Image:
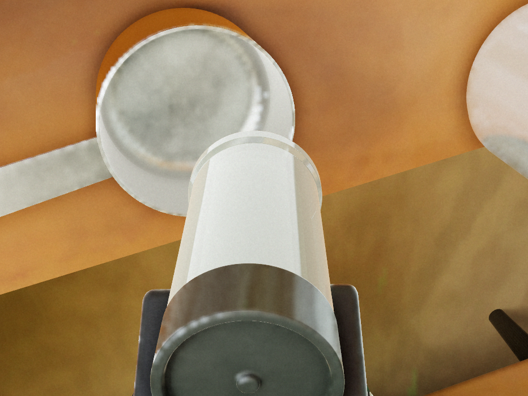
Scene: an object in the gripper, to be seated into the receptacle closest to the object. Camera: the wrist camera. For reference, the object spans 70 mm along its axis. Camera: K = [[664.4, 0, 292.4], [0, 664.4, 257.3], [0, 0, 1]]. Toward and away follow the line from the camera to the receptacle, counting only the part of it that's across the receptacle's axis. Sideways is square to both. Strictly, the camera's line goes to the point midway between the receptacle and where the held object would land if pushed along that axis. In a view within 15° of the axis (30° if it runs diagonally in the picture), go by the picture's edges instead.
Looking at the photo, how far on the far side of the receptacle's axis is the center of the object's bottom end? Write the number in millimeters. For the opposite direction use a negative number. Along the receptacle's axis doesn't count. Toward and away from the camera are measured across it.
11.3
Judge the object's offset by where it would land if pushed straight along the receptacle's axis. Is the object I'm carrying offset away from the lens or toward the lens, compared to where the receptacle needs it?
It's offset away from the lens.
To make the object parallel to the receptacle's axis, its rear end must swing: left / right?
Right
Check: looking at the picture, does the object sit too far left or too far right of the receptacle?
Too far right
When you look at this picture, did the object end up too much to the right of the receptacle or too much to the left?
right
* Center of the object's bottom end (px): [255, 191]
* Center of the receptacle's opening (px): [199, 128]
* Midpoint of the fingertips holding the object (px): [251, 306]
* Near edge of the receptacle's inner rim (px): [154, 38]
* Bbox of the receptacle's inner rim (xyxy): [99, 29, 292, 214]
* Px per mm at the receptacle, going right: 3.7
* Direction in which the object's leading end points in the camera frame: [-0.03, -0.54, 0.84]
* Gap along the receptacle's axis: 25.5 mm
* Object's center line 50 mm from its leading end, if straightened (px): [315, 304]
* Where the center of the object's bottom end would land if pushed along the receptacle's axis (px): [235, 153]
